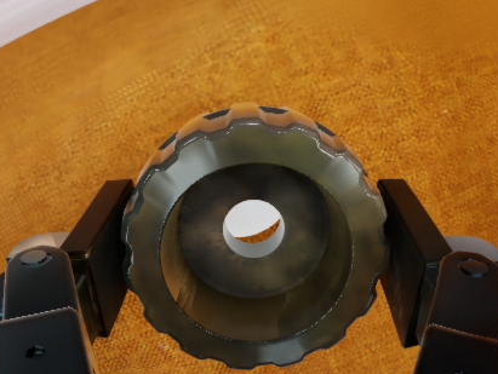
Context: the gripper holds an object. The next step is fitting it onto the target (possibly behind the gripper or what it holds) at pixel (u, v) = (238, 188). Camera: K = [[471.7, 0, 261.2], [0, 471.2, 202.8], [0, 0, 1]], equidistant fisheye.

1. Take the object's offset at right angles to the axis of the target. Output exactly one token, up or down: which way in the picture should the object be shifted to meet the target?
up

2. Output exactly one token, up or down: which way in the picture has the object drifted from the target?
down

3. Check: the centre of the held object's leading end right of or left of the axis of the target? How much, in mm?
Right, 3.8 mm

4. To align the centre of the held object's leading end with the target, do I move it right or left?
Left

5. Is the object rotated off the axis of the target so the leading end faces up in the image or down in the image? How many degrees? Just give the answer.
Up, 3.2°

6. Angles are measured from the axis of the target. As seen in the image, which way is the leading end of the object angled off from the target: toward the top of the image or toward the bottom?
top

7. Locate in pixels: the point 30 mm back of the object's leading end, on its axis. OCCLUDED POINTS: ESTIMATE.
[256, 256]

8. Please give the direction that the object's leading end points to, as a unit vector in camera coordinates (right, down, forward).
[-0.05, -0.26, 0.96]

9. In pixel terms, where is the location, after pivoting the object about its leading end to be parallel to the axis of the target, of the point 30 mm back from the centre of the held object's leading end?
[259, 249]

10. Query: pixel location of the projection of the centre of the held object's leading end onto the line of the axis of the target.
[238, 190]

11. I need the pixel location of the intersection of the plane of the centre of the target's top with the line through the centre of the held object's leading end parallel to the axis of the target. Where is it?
[251, 213]
